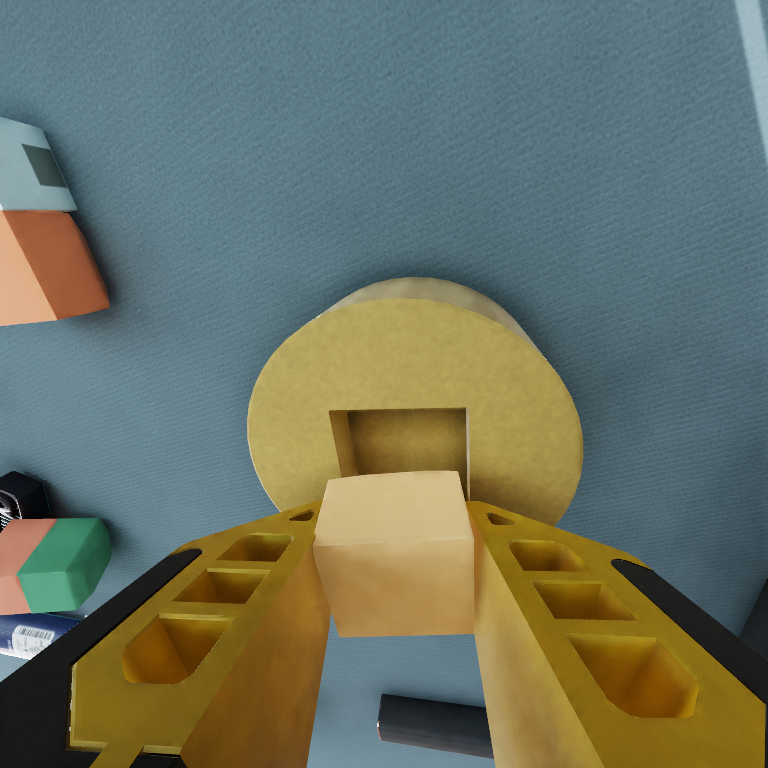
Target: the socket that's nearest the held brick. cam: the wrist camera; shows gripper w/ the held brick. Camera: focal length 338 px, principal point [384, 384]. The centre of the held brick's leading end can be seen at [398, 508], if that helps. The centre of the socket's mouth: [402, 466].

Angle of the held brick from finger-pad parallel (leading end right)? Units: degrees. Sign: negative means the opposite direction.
-1
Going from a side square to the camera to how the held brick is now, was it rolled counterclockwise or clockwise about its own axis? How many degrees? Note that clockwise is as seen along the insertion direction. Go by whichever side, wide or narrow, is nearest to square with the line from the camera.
Counterclockwise, 6°
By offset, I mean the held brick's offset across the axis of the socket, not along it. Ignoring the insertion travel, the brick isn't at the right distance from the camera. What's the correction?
Bring it closer to the camera.
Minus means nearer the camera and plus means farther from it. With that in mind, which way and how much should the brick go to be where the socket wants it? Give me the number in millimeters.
-10 mm
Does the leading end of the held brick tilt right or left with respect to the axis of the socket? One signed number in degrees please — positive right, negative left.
-7
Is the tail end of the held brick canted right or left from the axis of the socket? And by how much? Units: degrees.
Right, 7°
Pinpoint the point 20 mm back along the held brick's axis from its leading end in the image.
[398, 575]
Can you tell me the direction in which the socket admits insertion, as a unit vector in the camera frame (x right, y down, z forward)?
[0.16, -0.41, 0.90]
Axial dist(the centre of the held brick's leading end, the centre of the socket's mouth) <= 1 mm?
No
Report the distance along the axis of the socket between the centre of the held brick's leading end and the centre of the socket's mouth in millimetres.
5 mm
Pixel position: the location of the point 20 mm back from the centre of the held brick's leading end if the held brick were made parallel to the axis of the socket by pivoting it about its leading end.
[388, 573]
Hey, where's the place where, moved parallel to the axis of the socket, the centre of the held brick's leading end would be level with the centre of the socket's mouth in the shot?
[400, 494]
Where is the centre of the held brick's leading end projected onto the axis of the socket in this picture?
[399, 479]
